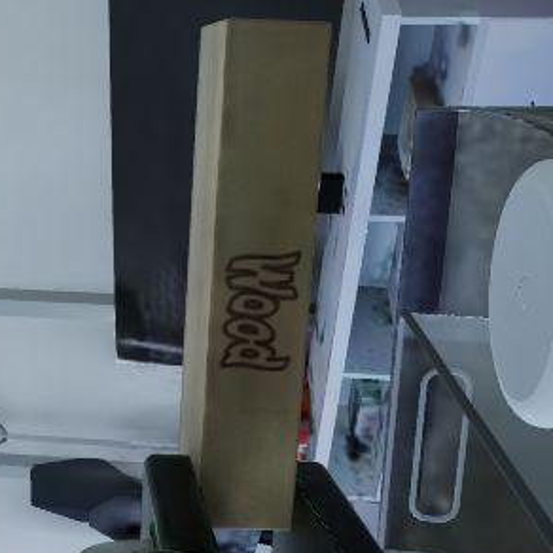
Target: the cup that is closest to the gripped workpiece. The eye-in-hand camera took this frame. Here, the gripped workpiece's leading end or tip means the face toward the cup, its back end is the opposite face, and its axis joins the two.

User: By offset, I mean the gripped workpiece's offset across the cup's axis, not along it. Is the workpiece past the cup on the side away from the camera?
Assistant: No
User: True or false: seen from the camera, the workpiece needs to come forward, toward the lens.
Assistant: False
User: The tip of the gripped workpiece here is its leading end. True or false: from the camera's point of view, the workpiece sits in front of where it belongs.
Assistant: True
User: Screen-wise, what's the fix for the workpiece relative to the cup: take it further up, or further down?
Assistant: Take it further down on the screen.
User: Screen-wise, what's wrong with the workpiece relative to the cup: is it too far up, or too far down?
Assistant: It's too far up on the screen.
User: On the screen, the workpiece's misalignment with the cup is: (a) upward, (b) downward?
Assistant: (a) upward
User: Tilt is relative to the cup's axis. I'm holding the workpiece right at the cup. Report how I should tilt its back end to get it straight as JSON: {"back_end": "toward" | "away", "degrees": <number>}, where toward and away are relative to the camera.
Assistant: {"back_end": "away", "degrees": 9}
